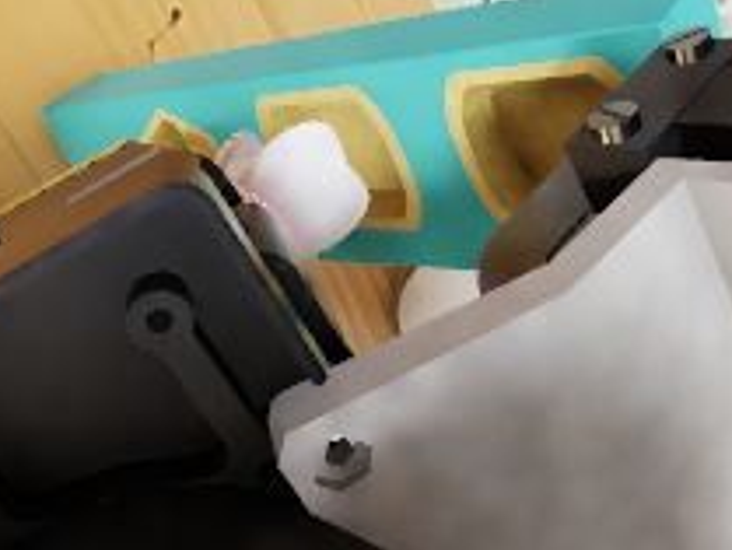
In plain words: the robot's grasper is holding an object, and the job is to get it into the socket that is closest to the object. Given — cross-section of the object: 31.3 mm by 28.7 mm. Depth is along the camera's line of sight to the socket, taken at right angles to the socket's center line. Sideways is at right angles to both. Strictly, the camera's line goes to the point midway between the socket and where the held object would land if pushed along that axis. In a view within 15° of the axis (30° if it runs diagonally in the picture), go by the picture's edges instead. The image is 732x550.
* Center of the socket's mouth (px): [336, 162]
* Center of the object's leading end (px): [309, 163]
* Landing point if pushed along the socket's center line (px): [321, 152]
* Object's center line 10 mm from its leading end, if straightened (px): [284, 187]

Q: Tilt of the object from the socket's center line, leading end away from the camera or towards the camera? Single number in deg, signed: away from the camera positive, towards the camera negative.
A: -5

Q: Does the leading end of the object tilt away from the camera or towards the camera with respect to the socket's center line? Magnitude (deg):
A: Towards, 5°

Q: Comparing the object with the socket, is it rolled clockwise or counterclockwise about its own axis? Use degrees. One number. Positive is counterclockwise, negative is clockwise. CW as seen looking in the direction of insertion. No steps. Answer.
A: 5
